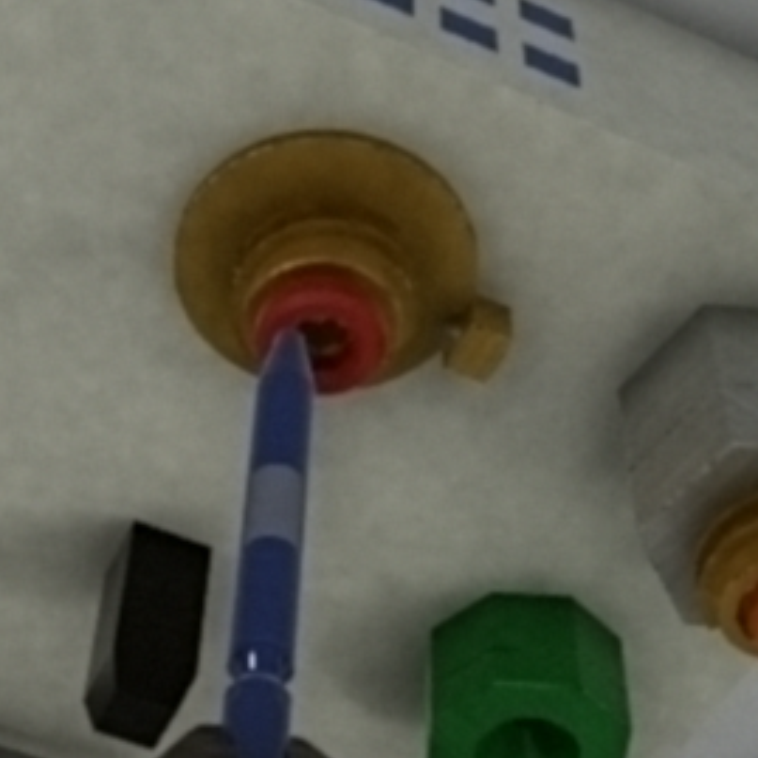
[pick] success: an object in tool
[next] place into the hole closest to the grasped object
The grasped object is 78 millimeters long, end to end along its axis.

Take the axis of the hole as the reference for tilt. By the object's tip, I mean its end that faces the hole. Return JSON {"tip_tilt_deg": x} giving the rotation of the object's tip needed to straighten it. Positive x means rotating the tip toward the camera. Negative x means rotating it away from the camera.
{"tip_tilt_deg": -4.0}

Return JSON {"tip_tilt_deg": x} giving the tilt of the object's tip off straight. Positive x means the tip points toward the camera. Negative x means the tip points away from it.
{"tip_tilt_deg": 4.0}

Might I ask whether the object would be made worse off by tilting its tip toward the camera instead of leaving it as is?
Yes

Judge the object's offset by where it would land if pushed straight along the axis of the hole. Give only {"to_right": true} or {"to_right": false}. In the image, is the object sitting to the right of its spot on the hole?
{"to_right": false}

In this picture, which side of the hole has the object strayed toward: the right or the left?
It has strayed toward the left.

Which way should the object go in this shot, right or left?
It should go right.

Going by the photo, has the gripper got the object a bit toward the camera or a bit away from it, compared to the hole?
A bit toward the camera, 3.4 mm.

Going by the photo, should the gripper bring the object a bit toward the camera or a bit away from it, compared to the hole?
A bit away from the camera, 3.4 mm.
